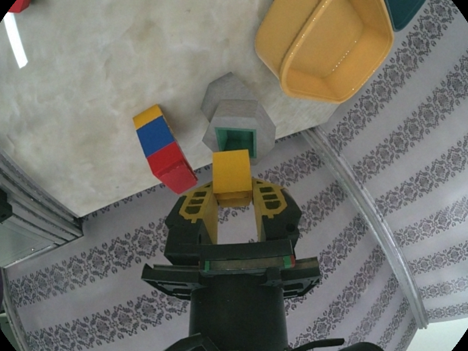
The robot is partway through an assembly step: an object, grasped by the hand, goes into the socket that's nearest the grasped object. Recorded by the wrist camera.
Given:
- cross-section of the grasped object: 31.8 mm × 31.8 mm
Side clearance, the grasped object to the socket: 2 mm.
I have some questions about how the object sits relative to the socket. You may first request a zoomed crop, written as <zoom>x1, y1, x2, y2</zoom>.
<zoom>170, 100, 290, 220</zoom>
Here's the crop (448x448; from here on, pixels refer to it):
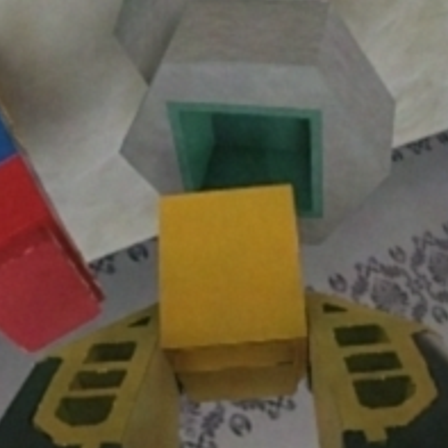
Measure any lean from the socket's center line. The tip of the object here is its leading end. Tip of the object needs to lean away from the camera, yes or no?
Yes
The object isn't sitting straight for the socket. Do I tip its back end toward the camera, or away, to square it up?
Toward
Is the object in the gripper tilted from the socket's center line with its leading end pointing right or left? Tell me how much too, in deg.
left, 17 degrees
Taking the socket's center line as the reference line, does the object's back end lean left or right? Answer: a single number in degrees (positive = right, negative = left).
17
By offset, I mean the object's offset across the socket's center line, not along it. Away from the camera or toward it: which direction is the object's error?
Toward the camera.
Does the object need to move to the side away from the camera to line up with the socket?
Yes
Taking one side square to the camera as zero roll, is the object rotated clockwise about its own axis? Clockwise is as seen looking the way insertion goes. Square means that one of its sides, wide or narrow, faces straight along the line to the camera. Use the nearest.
no
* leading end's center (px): [230, 222]
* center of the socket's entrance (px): [248, 162]
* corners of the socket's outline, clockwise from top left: [177, 110], [310, 118], [313, 211], [195, 201]
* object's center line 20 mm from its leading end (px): [234, 294]
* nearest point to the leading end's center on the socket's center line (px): [230, 227]
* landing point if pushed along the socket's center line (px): [248, 157]
